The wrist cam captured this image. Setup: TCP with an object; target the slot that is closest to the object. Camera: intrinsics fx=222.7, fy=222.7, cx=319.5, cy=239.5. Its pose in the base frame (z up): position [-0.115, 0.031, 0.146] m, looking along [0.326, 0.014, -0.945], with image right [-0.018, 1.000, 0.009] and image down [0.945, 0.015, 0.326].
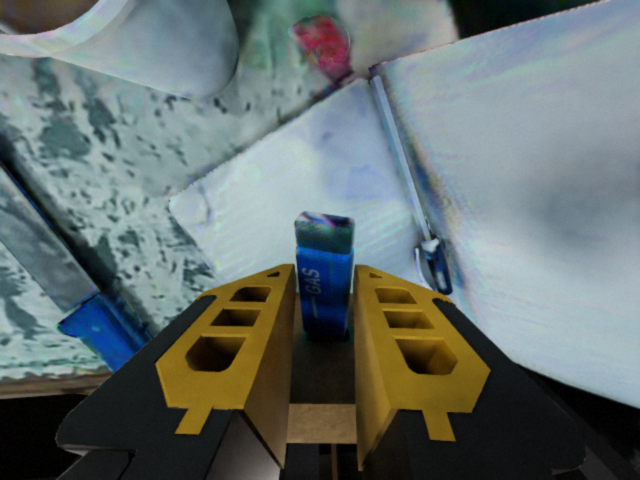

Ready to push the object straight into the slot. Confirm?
Not yet. Tilt the object's rear end 17° farther from the camera, pivoting on its leading end. Turn it 18° counterclockwise, as seen from its rear end. Move the object 1.7 mm right. Then slide it straight in.
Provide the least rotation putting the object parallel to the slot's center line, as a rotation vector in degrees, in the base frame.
[0, -17, -2]
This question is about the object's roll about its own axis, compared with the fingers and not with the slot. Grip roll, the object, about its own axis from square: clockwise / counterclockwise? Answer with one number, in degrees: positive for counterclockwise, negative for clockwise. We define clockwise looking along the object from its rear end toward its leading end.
-15
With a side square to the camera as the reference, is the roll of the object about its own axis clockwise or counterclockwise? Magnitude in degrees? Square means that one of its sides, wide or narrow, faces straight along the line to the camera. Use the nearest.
16° clockwise
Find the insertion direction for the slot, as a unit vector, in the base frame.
[1.00, 0.00, 0.00]
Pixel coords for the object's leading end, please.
[324, 330]
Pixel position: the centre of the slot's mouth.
[327, 333]
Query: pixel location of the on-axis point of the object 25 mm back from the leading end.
[324, 298]
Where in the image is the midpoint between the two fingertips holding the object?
[324, 270]
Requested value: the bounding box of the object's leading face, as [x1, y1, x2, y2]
[302, 317, 346, 344]
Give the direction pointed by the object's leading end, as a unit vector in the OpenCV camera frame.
[0.01, 0.81, 0.59]
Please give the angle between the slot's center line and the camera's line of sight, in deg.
48
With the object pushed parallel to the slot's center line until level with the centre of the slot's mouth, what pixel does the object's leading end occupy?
[324, 333]
